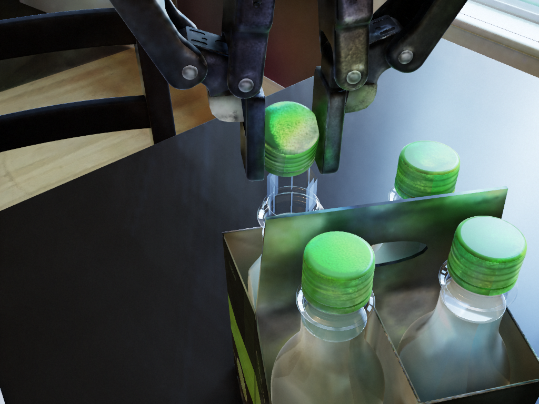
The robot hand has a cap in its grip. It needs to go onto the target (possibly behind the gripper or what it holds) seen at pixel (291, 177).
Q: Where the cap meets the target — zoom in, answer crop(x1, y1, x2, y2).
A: crop(230, 90, 350, 210)
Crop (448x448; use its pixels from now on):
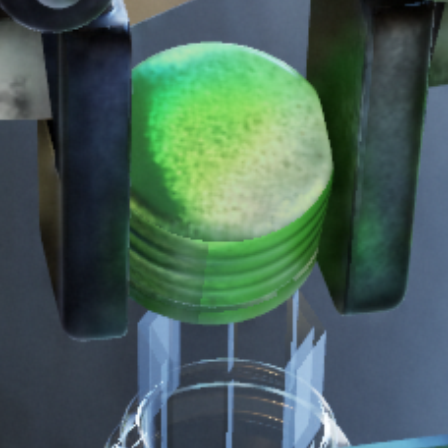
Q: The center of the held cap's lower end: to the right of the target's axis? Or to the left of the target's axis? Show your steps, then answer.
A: Lower end at [205, 225], target at [231, 326]
Gap along the axis ≈ 8.0 mm
Pushed straight on, it lands at [205, 283]
Its miss has a component of 26.7 px left
Scale that way ≈ 8.97 px/mm
Offset = 26.7 / 8.97 = 3.0 mm
So: Left
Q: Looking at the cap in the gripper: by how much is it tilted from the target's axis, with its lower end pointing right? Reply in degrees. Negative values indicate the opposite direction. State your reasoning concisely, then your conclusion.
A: Lower end at [205, 225]
10 mm back along its center line: [212, 176]
If it were straight, that would be at [206, 149]
The difference has a component of 6.2 px right
At about 9.32 px/mm, that's 6.2 / 9.32 = 0.7 mm
Its rear end leans asin(0.7 / 10) = 4° that way, so its lower end points left
So: -4
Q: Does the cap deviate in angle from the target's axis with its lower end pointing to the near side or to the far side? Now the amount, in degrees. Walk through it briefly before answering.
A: If it were straight, the cap would be seen about 55° from end-on
It's seen about 32° from end-on
Its rear end leans 55 - 32 = 23° to the near side, so its lower end points to the far side
So: Far side, 23°
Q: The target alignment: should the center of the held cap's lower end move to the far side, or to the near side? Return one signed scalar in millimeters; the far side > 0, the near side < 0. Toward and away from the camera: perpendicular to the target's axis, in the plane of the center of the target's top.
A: -7.9
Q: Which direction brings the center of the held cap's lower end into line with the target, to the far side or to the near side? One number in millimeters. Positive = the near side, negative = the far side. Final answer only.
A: 7.9
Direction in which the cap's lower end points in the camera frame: [-0.05, 0.45, 0.89]
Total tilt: 23°
